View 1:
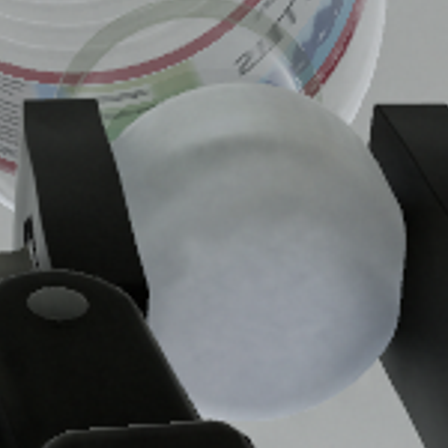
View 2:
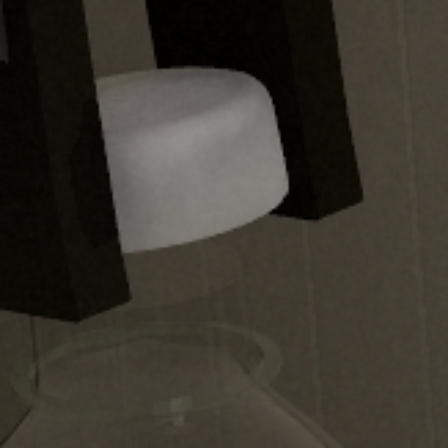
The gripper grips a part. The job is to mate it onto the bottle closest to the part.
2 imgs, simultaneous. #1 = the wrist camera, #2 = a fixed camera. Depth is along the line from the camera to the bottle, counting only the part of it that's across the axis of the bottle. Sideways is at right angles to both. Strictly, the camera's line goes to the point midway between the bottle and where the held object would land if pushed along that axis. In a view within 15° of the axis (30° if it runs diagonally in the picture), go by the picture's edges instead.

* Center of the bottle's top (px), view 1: (207, 176)
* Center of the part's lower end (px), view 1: (232, 226)
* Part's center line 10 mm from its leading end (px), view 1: (253, 277)
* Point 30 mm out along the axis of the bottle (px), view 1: (281, 360)
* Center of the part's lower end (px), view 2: (150, 212)
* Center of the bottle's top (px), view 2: (137, 272)
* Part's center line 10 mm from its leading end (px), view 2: (133, 117)
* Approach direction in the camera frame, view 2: [0.05, 0.94, 0.35]
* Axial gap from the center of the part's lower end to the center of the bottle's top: 6.5 mm
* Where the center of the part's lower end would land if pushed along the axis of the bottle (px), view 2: (156, 272)
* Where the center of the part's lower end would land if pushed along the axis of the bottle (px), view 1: (218, 191)
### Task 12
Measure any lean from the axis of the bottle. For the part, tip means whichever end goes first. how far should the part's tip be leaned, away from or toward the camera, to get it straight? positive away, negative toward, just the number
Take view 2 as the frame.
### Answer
+2°
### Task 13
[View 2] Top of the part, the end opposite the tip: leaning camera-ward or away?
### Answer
Away
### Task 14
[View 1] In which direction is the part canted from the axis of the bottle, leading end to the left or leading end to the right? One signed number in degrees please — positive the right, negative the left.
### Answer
0
